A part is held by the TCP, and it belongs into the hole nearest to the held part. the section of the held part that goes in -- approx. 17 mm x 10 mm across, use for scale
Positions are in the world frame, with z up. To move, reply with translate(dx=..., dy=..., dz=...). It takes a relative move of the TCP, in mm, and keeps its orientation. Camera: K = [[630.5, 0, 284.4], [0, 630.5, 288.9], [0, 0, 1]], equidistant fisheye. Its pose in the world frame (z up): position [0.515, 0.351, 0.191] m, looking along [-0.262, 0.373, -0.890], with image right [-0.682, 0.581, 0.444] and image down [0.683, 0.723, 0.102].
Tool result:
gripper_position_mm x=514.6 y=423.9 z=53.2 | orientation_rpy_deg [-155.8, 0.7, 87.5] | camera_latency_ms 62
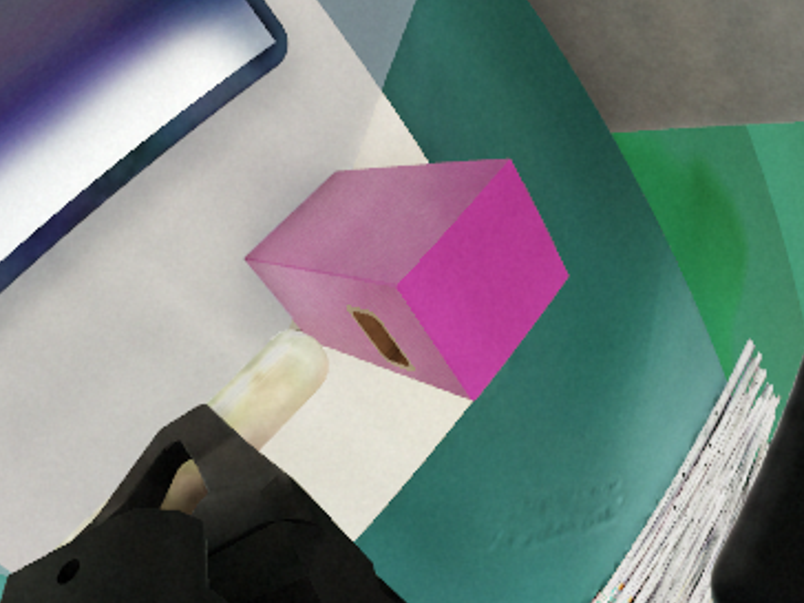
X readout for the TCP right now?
514.6
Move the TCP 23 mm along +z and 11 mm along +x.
translate(dx=11.0, dy=0.0, dz=23.0)
